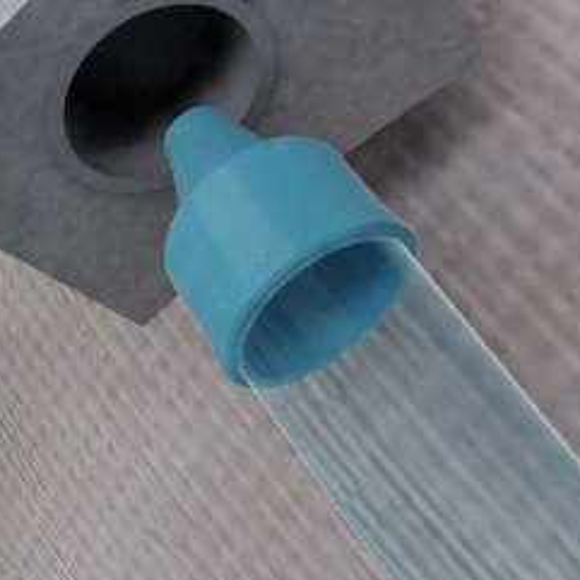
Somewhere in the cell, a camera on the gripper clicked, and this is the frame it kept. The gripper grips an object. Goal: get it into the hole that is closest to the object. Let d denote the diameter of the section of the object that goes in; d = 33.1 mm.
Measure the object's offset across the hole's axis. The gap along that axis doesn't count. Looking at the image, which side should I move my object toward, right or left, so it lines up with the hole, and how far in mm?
Left, 2 mm

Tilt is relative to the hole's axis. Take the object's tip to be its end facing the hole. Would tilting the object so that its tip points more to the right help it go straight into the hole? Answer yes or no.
yes

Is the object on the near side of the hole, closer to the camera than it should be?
No

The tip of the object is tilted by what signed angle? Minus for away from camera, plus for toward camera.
+8°

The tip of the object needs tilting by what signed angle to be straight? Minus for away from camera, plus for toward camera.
-8°

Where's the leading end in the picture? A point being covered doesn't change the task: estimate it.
[191, 129]

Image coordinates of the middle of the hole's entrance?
[163, 95]

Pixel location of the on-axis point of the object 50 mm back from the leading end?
[333, 322]

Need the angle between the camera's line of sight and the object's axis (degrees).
46°

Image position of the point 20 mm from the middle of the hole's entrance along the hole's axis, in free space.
[193, 157]

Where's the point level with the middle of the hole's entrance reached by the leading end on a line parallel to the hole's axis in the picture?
[186, 119]
